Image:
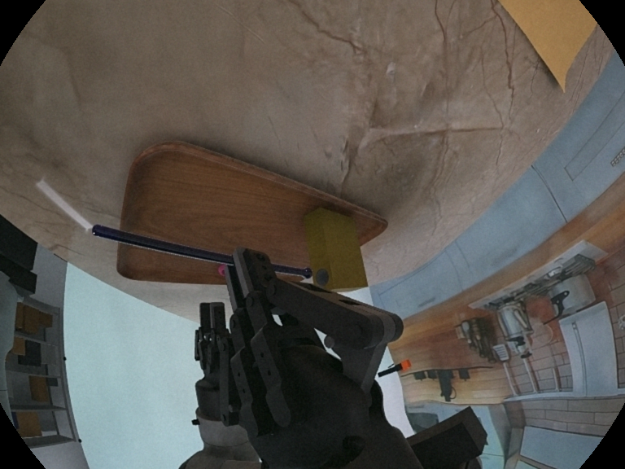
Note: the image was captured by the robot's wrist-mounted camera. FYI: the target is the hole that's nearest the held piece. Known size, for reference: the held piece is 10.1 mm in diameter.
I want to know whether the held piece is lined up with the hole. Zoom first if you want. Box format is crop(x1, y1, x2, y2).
crop(270, 230, 370, 330)
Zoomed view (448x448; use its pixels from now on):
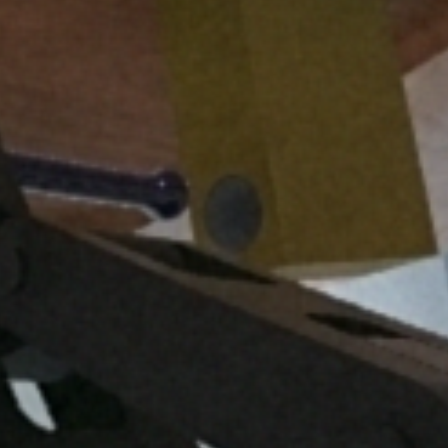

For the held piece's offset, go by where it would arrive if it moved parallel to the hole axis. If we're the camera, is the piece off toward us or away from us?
toward us

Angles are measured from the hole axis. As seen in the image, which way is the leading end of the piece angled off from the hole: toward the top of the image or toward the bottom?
bottom

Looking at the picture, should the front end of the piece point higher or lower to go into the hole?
higher

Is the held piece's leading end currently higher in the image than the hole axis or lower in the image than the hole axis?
Higher

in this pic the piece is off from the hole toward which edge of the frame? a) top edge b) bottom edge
a

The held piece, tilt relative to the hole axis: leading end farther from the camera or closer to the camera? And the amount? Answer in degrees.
Farther, 1°

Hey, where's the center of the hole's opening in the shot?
[232, 214]

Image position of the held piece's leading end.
[179, 196]

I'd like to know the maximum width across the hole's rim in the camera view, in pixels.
72 px

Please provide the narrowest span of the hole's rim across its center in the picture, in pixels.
55 px

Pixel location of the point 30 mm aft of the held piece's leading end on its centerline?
[58, 177]

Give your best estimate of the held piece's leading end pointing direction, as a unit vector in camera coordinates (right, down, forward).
[0.67, 0.22, 0.71]

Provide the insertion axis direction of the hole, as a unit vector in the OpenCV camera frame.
[0.69, 0.14, 0.71]

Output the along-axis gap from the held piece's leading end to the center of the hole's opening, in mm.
19.5 mm

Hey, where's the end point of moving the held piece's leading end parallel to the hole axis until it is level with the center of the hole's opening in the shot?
[247, 198]
